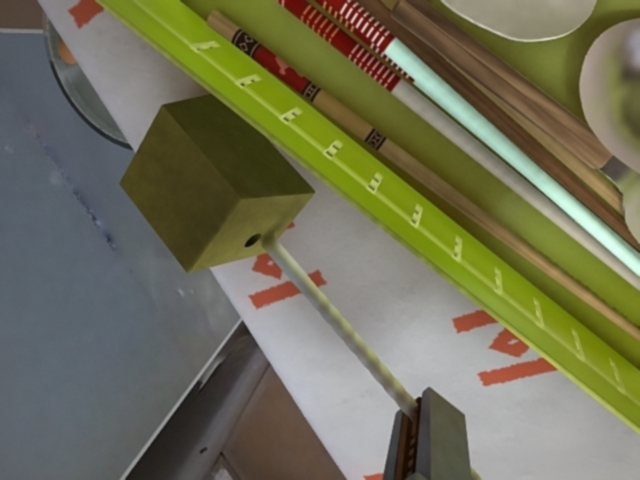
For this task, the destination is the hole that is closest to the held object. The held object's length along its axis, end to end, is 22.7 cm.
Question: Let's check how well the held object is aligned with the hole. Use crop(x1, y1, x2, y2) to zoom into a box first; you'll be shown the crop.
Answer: crop(210, 180, 310, 280)
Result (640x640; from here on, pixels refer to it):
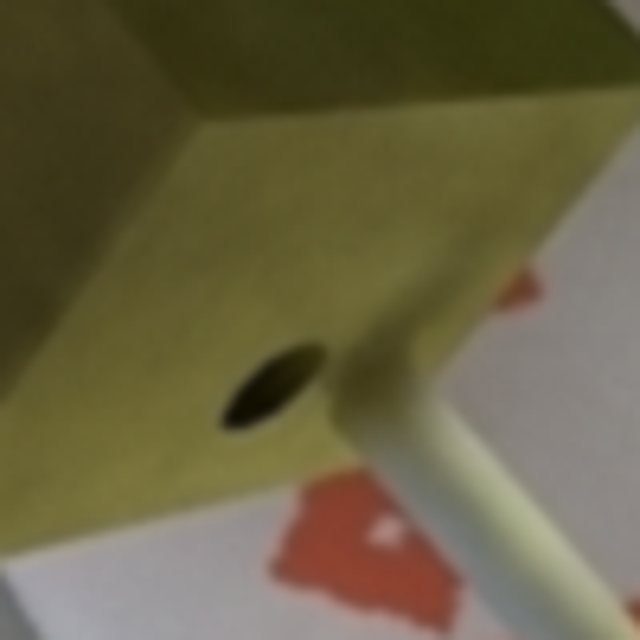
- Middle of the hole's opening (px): (273, 387)
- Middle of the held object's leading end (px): (361, 381)
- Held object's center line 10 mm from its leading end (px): (467, 505)
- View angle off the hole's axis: 70°
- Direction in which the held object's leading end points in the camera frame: [-0.64, -0.72, 0.25]
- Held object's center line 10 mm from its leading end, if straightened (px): (466, 505)
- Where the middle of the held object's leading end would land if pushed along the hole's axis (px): (347, 365)
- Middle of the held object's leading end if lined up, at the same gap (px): (288, 404)
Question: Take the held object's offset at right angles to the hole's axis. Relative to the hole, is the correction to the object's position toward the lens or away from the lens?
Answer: Toward the lens
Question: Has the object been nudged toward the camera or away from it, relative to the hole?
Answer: Away from it
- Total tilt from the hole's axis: 1°
